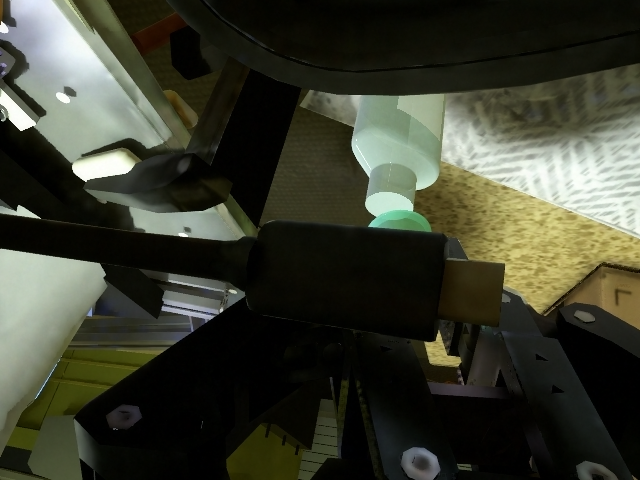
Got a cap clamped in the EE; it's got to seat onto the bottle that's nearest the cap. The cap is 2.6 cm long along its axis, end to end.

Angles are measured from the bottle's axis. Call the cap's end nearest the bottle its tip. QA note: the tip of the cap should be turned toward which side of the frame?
Right
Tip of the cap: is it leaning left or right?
Left.
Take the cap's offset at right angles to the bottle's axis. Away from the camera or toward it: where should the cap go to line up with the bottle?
Away from it
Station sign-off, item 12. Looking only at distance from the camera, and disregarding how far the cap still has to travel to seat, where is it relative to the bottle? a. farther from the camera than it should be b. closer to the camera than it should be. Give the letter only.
b
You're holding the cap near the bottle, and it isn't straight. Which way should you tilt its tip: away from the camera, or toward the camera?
toward
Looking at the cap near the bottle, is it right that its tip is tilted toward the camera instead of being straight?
No
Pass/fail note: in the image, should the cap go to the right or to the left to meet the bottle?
To the left
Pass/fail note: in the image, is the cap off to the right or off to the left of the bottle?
Off to the right
